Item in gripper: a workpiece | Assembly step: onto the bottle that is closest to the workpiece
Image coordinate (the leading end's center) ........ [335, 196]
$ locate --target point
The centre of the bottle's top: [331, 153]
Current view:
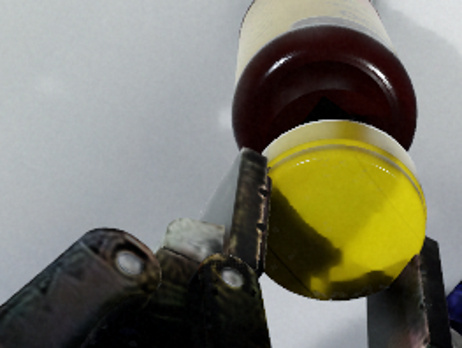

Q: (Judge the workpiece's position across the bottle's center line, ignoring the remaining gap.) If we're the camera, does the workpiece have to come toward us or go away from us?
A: toward us
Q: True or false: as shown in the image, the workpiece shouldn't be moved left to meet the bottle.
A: True
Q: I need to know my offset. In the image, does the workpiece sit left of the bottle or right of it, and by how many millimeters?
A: Left of it, 1 mm
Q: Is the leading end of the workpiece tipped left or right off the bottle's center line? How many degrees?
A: right, 4 degrees
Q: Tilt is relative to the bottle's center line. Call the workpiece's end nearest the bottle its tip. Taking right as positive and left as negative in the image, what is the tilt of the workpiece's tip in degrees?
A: 4°
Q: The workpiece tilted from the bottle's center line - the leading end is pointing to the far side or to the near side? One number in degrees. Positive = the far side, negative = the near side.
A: -7
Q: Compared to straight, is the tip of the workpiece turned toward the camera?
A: Yes
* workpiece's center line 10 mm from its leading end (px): [335, 220]
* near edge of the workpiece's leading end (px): [320, 120]
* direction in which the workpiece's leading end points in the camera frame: [-0.06, -0.56, 0.83]
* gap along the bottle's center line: 13 mm
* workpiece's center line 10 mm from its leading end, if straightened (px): [338, 215]
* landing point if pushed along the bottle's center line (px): [331, 174]
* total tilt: 8 degrees
